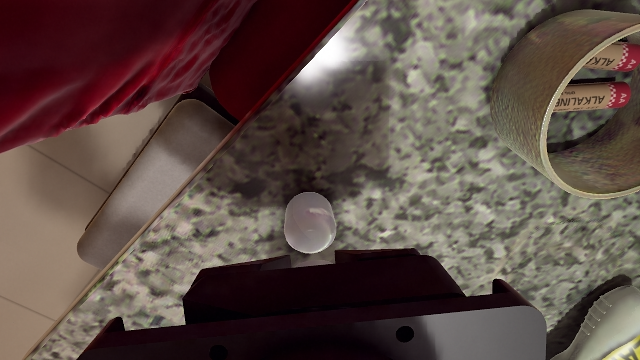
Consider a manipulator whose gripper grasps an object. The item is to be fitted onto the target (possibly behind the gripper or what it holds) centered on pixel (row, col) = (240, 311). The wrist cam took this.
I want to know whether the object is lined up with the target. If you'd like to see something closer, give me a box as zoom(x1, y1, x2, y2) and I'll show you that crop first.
zoom(270, 190, 390, 310)
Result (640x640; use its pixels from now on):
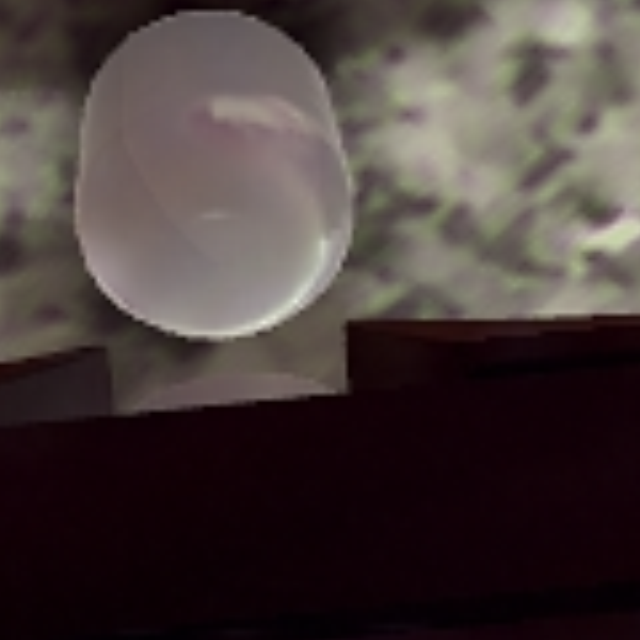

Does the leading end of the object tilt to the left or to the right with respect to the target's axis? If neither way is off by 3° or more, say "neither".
neither

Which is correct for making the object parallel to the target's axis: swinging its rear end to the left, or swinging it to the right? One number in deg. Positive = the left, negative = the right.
0

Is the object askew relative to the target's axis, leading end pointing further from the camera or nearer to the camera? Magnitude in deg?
nearer, 22°
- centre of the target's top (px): [220, 267]
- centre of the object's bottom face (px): [235, 430]
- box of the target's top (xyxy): [137, 197, 302, 334]
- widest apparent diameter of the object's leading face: 250 px
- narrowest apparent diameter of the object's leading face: 120 px
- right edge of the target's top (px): [303, 259]
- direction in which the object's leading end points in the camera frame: [-0.09, -0.75, 0.65]
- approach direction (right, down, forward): [-0.07, -0.46, 0.89]
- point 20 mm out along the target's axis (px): [230, 393]
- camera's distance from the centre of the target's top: 21.6 cm
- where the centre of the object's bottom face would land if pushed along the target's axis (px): [221, 265]
